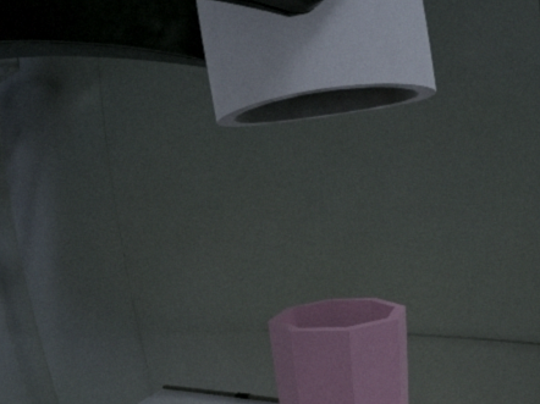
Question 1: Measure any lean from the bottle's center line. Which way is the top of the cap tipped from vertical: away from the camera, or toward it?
toward
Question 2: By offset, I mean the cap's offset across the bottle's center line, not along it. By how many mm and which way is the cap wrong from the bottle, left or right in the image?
1 mm right
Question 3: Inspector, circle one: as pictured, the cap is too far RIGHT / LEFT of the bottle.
Right
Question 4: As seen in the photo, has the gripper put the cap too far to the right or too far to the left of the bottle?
It has put it too far to the right.
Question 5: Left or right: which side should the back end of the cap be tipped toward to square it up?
Right
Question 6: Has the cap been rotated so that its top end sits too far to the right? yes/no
no
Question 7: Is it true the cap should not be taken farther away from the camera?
No
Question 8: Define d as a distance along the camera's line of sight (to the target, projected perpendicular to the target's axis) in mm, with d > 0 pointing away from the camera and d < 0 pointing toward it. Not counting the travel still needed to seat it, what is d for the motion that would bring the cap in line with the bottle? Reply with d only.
9
